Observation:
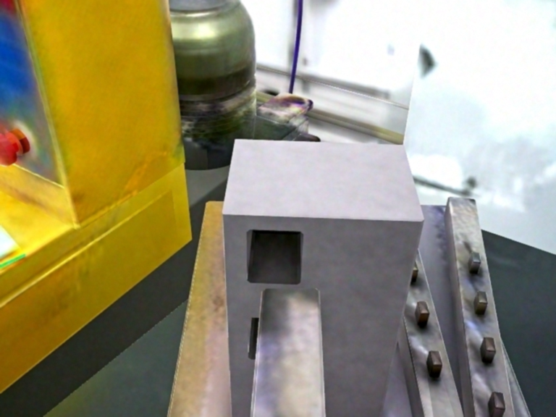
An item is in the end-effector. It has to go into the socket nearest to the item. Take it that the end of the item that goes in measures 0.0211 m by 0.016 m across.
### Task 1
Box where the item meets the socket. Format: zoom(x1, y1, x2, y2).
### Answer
zoom(130, 127, 420, 417)
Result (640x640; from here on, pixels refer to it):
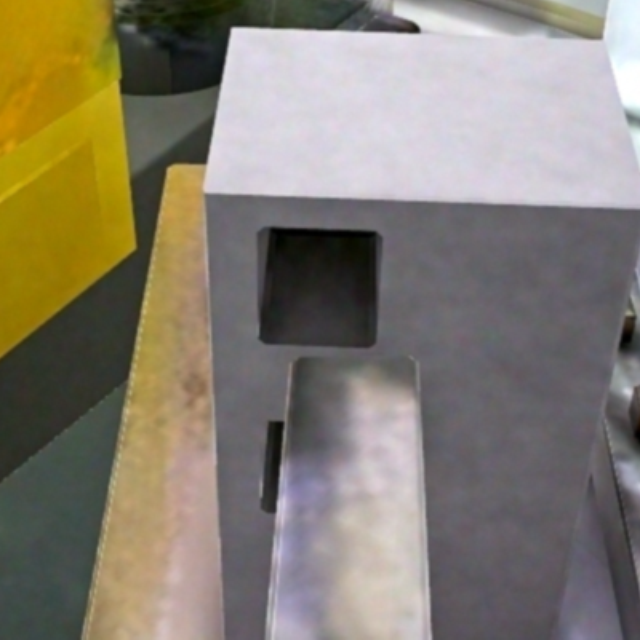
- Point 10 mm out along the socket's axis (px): [315, 337]
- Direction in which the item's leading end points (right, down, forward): [0.03, -0.50, 0.86]
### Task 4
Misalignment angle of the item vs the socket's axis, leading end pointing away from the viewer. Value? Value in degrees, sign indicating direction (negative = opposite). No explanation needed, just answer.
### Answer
6.7
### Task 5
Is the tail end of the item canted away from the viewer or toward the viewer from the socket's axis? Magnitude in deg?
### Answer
Toward, 6.7 degrees
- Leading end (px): [356, 416]
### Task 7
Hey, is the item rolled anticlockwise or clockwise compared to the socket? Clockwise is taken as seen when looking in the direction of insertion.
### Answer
Anticlockwise
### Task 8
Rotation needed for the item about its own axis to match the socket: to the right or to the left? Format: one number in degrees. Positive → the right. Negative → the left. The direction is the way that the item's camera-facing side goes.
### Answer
3.7
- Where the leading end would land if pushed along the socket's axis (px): [358, 288]
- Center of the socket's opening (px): [318, 289]
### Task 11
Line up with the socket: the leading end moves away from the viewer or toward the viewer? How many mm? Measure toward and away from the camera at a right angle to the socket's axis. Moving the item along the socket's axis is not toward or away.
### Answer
0 mm
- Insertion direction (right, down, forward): [0.03, -0.60, 0.80]
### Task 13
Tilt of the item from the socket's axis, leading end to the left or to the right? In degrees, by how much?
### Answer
Right, 0.2 degrees
